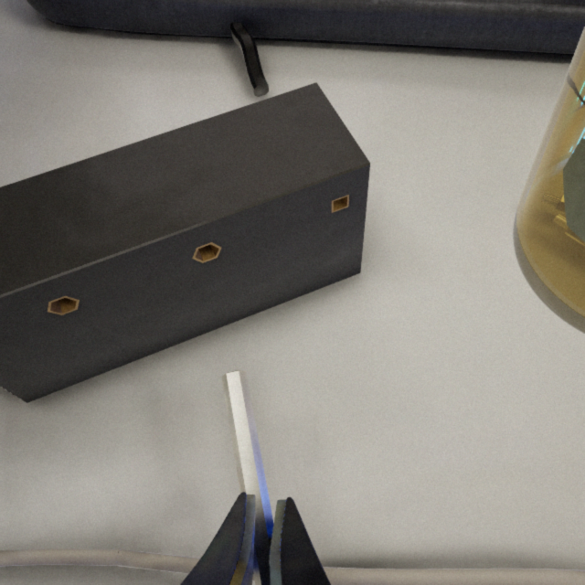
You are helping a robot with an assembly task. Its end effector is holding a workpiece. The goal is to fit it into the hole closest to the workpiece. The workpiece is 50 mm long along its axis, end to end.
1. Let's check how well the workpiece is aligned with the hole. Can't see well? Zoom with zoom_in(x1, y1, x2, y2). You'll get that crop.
zoom_in(40, 200, 380, 540)
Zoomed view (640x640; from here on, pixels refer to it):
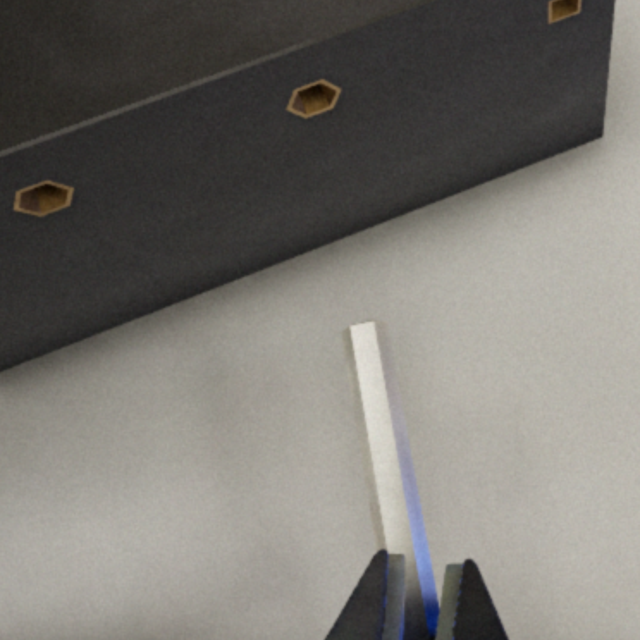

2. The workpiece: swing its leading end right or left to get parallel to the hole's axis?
left

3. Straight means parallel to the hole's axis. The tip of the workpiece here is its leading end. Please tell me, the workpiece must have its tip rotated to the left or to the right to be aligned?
To the left.

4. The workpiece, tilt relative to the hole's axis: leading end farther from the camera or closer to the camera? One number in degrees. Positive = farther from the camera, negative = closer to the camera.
-8

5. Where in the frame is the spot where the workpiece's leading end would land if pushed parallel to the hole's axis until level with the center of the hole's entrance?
[288, 124]

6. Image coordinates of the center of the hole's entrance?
[314, 99]

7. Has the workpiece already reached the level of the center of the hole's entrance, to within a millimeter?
no

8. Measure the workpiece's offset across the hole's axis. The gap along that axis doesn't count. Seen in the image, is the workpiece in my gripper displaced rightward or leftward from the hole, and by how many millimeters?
Leftward, 4 mm

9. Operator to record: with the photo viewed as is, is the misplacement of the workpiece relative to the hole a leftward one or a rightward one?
Leftward

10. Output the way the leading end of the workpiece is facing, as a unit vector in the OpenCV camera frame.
[-0.21, -0.91, 0.37]

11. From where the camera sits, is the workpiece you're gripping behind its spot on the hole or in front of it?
Behind

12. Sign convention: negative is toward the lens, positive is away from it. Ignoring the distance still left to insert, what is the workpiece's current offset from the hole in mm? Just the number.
3

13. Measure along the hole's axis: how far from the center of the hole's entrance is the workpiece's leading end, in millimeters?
31 mm

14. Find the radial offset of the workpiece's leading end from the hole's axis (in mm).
5
